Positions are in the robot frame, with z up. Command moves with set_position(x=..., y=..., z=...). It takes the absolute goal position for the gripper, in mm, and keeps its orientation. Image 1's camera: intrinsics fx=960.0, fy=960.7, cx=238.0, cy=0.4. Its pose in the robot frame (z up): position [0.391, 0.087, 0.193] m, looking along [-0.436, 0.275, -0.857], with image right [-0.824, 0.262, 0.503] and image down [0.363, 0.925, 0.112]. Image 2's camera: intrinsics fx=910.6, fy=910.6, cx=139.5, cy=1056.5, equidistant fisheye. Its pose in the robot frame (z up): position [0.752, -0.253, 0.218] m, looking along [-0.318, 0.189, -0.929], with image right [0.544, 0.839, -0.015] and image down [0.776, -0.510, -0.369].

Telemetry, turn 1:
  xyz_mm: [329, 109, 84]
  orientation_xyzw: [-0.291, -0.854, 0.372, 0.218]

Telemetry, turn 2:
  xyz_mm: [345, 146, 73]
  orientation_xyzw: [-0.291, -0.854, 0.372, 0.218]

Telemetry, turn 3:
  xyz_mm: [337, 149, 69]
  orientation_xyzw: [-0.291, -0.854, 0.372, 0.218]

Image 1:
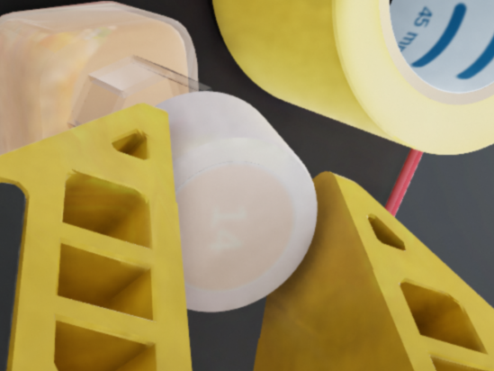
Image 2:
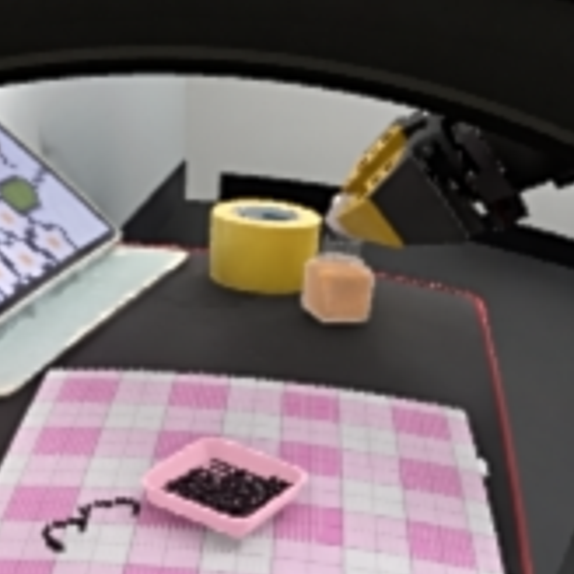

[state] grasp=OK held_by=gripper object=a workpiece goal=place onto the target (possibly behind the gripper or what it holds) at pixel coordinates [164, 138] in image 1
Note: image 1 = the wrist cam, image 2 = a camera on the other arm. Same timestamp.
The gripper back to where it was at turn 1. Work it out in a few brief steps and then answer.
Now at [337, 149, 69]
Move by [-8, -40, 15]
x: 337 - 8 = 329
y: 149 - 40 = 109
z: 69 + 15 = 84
Final answer: set_position(x=329, y=109, z=84)

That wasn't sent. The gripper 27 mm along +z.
set_position(x=337, y=149, z=96)

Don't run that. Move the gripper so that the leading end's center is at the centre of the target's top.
set_position(x=338, y=144, z=62)
